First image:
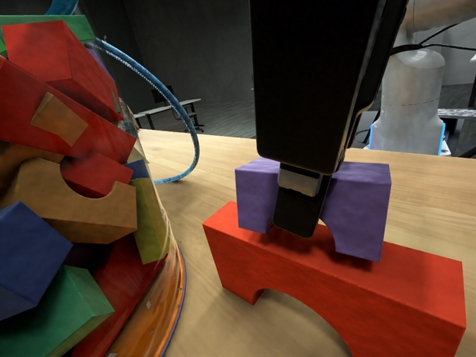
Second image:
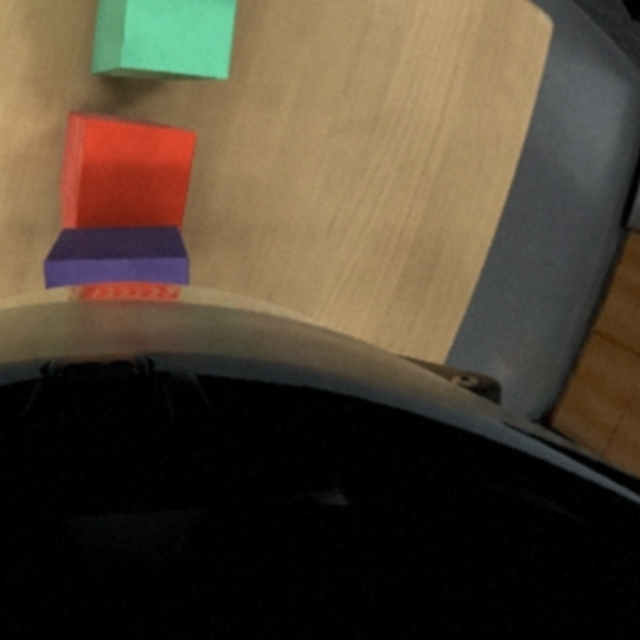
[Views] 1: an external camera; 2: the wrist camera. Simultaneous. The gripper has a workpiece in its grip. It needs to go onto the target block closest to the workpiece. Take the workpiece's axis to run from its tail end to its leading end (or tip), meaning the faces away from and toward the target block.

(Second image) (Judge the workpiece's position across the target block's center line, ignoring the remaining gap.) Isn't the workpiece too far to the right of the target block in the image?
Yes
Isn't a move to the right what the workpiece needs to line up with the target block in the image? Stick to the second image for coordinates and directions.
No
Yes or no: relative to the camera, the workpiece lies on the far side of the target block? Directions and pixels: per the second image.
No
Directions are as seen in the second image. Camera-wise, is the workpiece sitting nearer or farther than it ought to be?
nearer
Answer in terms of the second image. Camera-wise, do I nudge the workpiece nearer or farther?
farther
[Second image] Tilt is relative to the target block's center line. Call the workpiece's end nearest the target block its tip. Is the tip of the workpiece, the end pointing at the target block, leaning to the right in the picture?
Yes
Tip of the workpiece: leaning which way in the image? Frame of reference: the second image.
Right
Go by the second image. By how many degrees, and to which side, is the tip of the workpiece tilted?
10.3° to the right
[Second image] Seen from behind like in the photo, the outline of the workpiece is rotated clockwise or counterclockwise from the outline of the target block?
counterclockwise
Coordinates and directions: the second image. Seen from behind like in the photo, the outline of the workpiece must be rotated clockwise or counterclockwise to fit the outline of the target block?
clockwise
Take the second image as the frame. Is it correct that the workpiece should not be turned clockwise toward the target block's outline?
No
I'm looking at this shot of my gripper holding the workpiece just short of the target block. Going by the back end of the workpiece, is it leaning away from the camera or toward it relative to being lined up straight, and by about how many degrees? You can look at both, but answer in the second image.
Toward the camera, 5.5°
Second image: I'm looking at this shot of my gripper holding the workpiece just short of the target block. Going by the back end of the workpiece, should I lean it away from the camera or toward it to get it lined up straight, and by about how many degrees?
Away from the camera, 5.5°
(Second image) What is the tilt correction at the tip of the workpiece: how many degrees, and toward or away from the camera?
5.5° toward the camera
